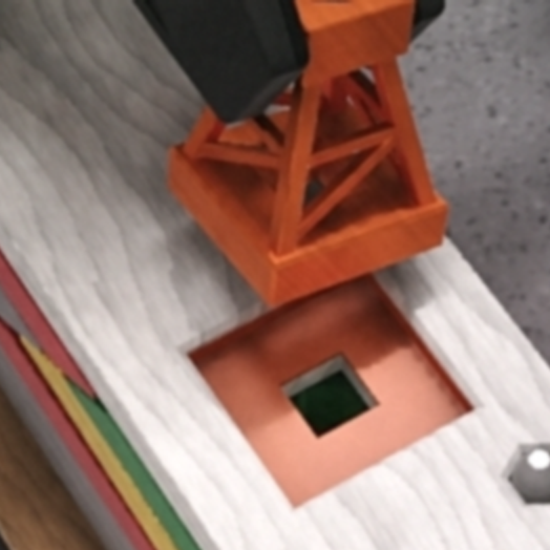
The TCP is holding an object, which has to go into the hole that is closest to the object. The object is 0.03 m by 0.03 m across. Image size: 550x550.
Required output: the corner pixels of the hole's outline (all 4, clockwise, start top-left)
(179, 348), (363, 250), (481, 406), (292, 510)
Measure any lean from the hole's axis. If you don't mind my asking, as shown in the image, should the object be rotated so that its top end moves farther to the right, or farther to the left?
Its top end should move 6° farther to the left.
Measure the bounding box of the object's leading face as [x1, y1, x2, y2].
[165, 132, 444, 311]
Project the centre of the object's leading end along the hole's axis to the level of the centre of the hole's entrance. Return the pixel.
(305, 247)
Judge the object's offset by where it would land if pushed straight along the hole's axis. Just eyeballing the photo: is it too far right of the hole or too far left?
It's too far left.
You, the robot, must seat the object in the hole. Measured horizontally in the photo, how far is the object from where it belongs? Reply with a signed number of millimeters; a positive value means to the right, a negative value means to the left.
-3.1 mm
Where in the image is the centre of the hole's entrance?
(329, 377)
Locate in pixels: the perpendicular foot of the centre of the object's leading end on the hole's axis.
(328, 350)
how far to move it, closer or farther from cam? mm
closer, 22.8 mm
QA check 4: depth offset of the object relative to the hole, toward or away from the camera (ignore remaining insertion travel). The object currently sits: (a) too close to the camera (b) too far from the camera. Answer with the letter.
b
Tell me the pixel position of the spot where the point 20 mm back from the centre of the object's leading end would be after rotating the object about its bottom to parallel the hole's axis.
(301, 134)
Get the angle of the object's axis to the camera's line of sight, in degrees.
50
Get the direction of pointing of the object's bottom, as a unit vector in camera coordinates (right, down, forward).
[-0.06, 0.64, 0.76]
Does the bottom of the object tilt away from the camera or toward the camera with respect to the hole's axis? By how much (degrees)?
15° toward
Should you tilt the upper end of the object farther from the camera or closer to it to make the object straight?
closer
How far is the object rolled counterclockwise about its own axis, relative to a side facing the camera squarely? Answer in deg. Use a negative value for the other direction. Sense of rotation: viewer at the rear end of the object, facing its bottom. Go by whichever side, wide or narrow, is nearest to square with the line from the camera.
36
